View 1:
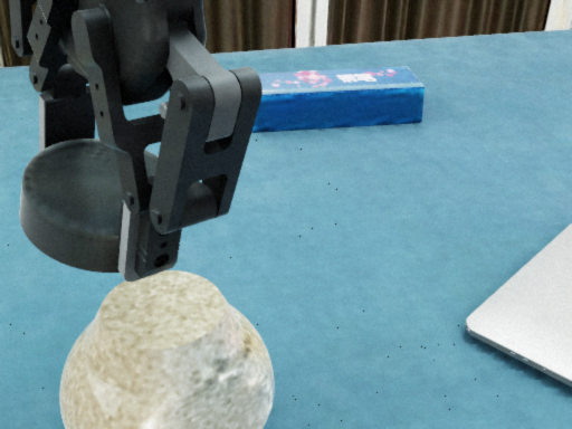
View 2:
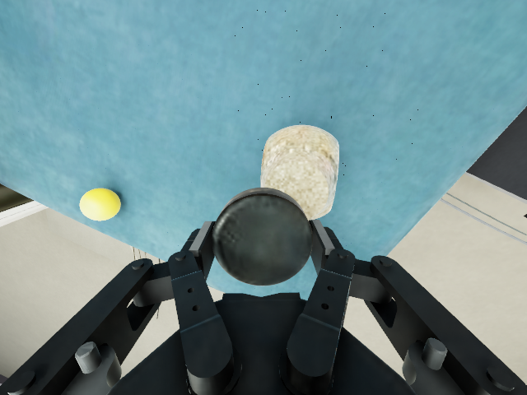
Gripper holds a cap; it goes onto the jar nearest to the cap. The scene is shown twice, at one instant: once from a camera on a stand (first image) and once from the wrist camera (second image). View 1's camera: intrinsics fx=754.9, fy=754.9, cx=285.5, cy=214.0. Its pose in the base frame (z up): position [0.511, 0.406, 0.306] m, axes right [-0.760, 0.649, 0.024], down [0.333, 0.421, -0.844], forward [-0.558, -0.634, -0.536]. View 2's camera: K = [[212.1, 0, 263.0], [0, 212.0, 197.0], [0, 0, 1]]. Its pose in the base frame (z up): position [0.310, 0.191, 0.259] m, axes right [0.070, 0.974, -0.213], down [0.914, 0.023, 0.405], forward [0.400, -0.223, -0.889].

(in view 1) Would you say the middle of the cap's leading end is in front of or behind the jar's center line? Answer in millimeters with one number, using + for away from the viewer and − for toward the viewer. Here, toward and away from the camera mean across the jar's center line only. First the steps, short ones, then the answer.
View 1: leading end at (102, 218), jar at (162, 306)
View 2: leading end at (262, 231), jar at (295, 192)
Let g be the gap along the axis, d the offset away from view 1's camera, and s the offset to the right in view 1
s ≈ -21.5 mm
In view 1 it looks 39.0 mm out along the axis: 0.78 g + 0.63 d + 0.03 s = 39.0
In view 2 it looks -17.7 mm across the axis (right is positive): -0.96 d + 0.28 s = -17.7
Solving: g = 41.0 mm, d = 12.2 mm
Final answer: 12.2
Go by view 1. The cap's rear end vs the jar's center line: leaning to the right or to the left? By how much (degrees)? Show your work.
Leading end at (102, 218)
10 mm back along its center line: (105, 200)
If it were straight, that would be at (99, 198)
The difference has a component of 5.4 px to the right
At about 2.5 px/mm, that's 5.4 / 2.5 = 2.2 mm
Its rear end leans asin(2.2 / 10) = 13° that way, so its leading end points to the left
Final answer: 13 deg right
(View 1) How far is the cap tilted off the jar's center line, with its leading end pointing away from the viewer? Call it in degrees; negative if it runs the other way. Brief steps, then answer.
Leading end at (102, 218)
10 mm back along its center line: (105, 200)
If it were straight, that would be at (99, 198)
The difference has a component of 1.6 px toward the viewer
At about 1.24 px/mm, that's 1.6 / 1.24 = 1.3 mm
Its rear end leans asin(1.3 / 10) = 7° that way, so its leading end points away from the viewer
Final answer: 7
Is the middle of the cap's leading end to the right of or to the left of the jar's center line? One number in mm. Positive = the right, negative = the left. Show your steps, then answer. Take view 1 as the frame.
Leading end at (102, 218), jar at (162, 306)
Gap along the axis ≈ 41.1 mm
Pushed straight on, it lands at (111, 296)
Its miss has a component of 49.4 px to the left
Scale that way ≈ 2.3 px/mm
Offset = 49.4 / 2.3 = 21.5 mm
Final answer: -21.5
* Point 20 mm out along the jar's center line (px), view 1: (159, 270)
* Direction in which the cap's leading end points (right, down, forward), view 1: [-0.26, 0.77, 0.58]
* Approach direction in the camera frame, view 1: [-0.02, 0.84, 0.54]
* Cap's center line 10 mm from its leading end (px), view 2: (262, 237)
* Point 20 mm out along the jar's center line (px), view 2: (293, 202)
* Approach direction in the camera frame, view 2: [0.21, -0.41, 0.89]
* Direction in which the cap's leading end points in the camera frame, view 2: [0.00, -0.28, 0.96]
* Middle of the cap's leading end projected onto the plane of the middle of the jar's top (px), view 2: (272, 206)
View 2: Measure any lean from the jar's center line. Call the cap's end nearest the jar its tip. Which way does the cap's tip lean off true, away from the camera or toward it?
Away
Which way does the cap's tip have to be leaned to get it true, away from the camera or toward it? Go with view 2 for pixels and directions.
Toward
